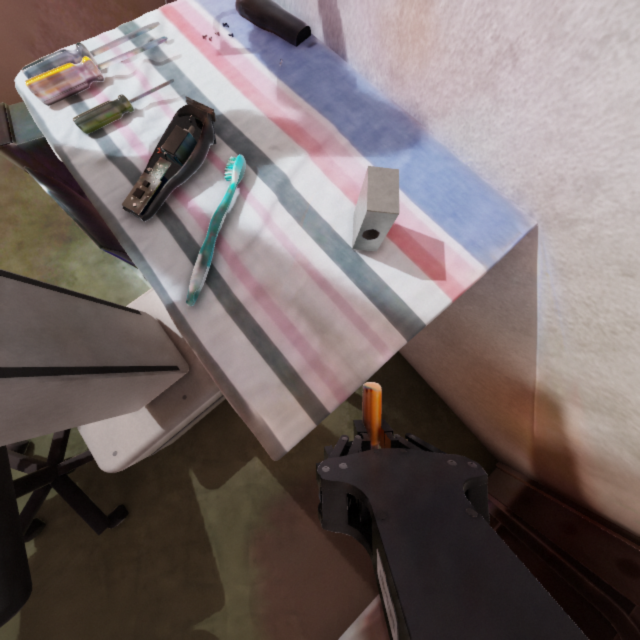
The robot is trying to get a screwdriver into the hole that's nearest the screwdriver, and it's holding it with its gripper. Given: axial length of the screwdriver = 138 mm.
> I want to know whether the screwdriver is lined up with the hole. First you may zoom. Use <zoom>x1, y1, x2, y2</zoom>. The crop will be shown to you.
<zoom>190, 160, 510, 480</zoom>
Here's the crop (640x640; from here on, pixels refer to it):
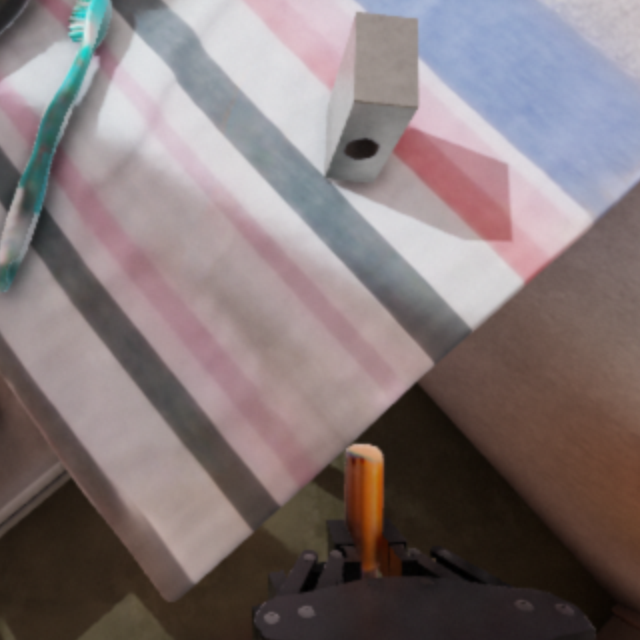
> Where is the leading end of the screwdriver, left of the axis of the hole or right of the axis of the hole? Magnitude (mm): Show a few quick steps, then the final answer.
Leading end at [363, 446], hole at [361, 149]
Gap along the axis ≈ 138.2 mm
Pushed straight in, it lands at [368, 146]
Its miss has a component of 7.4 px right
Scale that way ≈ 2.15 px/mm
Offset = 7.4 / 2.15 = 3.4 mm
So: Right, 3.4 mm
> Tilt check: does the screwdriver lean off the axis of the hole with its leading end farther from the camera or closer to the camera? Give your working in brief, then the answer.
If it were straight, the screwdriver would be seen about 94° from end-on
It's seen about 109° from end-on
Its rear end leans 109 - 94 = 15° farther from the camera, so its leading end points closer to the camera
So: Closer
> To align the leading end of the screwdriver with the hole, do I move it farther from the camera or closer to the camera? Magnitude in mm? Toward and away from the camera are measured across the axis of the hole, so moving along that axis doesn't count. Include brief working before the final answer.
Leading end at [363, 446], hole at [361, 149]
Gap along the axis ≈ 138.2 mm
Pushed straight in, it lands at [368, 146]
Its miss has a component of 2.5 px closer to the camera
Scale that way ≈ 1.29 px/mm
Offset = 2.5 / 1.29 = 1.9 mm
So: Farther, 1.9 mm
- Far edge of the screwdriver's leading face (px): [363, 441]
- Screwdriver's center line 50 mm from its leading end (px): [363, 566]
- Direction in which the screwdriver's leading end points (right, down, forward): [-0.01, -1.00, -0.04]
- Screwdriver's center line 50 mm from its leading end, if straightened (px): [361, 582]
